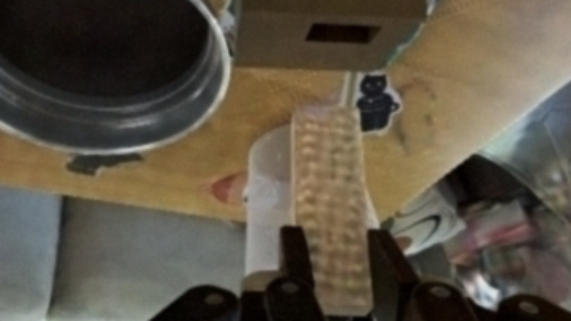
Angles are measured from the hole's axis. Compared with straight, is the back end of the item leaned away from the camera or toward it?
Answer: Toward the camera
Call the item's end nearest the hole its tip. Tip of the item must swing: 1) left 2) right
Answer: 2
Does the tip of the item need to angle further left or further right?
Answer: Further right
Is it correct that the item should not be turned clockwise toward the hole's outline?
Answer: No
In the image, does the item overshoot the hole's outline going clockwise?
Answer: No.
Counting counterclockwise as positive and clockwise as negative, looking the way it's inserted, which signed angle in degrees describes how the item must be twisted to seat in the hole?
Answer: -5°
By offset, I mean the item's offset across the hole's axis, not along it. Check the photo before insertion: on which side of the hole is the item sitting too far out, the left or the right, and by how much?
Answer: The left, 7.1 mm
